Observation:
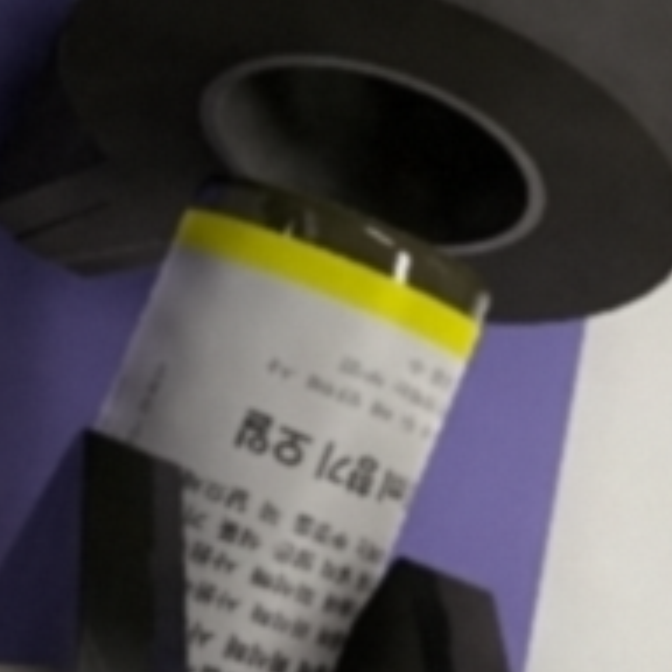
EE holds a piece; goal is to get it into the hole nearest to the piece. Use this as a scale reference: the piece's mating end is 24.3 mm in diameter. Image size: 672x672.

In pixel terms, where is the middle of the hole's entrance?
[370, 160]

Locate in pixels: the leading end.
[351, 227]

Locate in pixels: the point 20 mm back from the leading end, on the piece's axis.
[251, 473]

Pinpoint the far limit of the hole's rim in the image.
[347, 230]

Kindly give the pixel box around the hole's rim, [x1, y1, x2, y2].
[214, 65, 528, 246]

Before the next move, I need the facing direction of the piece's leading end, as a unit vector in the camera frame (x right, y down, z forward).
[0.37, -0.92, 0.14]

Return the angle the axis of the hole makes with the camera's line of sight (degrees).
61.6

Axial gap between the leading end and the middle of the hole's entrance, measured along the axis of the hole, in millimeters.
6.1 mm

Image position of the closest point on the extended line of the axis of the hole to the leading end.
[347, 227]

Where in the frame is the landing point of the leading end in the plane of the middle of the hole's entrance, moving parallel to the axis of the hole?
[374, 160]

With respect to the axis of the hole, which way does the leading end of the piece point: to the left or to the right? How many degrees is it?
3.0° right

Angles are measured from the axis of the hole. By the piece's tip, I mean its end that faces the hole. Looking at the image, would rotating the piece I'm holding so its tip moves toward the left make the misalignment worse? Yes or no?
No

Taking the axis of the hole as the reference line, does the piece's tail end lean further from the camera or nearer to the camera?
Further
